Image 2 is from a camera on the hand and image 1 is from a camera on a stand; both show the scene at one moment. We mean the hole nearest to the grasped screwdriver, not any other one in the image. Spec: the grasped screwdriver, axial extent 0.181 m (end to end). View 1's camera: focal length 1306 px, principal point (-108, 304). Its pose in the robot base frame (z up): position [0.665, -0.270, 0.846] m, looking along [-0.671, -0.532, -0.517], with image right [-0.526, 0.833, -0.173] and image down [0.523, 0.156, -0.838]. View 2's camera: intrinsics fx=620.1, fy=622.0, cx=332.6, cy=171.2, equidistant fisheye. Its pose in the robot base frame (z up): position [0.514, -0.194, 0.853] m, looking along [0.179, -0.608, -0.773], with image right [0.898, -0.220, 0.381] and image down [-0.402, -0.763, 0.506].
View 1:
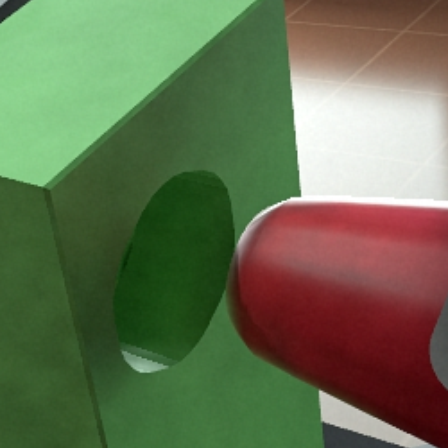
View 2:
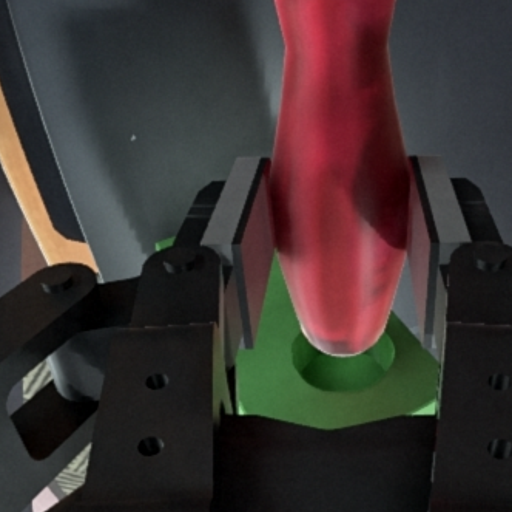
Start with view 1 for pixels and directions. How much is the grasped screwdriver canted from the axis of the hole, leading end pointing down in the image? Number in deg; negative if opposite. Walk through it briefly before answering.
Leading end at (251, 269)
20 mm back along its center line: (403, 307)
If it were straight, that would be at (403, 310)
The difference has a component of 3.1 px up in the image
At about 8.6 px/mm, that's 3.1 / 8.6 = 0.4 mm
Its rear end leans asin(0.4 / 20) = 1° that way, so its leading end points down in the image
Answer: 1
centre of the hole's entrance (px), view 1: (177, 272)
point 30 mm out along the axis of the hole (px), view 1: (391, 334)
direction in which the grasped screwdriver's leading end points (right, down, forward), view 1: [-0.71, -0.24, 0.67]
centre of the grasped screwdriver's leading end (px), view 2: (343, 334)
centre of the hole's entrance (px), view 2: (342, 351)
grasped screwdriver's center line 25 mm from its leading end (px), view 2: (341, 263)
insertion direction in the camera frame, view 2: [0.03, 0.83, 0.56]
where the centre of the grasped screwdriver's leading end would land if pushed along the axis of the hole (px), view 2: (344, 360)
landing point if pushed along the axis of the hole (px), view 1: (179, 249)
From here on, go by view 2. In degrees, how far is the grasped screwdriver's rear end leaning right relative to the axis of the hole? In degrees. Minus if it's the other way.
0
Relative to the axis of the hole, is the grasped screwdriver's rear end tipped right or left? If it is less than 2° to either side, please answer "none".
none
